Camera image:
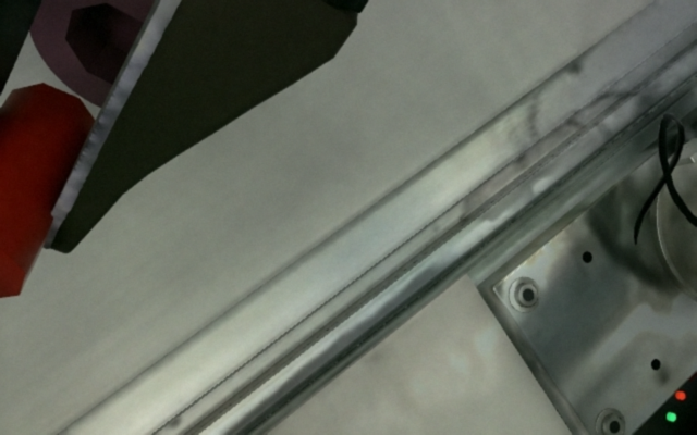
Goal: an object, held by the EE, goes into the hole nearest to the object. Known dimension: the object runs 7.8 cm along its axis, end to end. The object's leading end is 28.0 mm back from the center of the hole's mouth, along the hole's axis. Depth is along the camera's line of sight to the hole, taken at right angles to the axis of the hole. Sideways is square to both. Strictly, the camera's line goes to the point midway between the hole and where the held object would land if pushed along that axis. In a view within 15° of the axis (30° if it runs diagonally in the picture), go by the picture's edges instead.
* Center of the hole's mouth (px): [114, 48]
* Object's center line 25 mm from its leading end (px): [6, 203]
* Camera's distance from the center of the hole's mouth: 18.2 cm
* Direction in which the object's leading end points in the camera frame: [0.07, -0.73, 0.68]
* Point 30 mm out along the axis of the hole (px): [57, 129]
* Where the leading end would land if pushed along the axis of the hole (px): [107, 44]
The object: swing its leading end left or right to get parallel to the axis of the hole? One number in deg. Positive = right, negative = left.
+4
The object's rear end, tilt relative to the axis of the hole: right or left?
Right
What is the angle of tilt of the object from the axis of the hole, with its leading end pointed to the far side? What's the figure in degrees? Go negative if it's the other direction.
+5
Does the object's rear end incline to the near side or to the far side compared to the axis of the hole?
Near side
